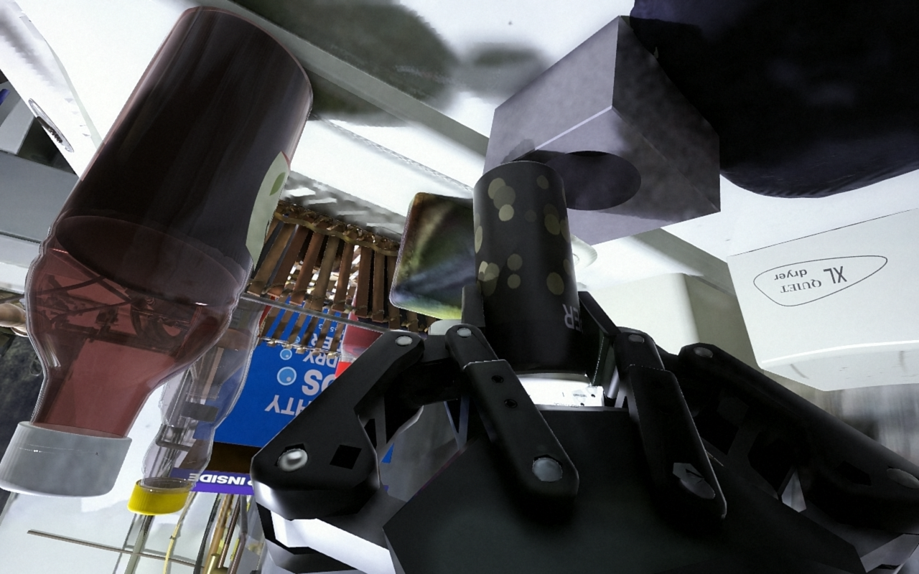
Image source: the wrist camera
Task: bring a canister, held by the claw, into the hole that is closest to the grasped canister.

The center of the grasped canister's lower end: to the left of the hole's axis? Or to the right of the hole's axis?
left
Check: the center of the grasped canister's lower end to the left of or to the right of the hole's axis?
left
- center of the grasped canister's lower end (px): [517, 187]
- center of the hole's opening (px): [586, 184]
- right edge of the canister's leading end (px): [561, 182]
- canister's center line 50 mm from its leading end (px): [527, 289]
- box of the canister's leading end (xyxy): [473, 158, 561, 210]
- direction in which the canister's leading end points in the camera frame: [-0.04, -0.93, 0.35]
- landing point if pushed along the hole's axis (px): [518, 176]
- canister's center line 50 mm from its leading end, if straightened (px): [500, 289]
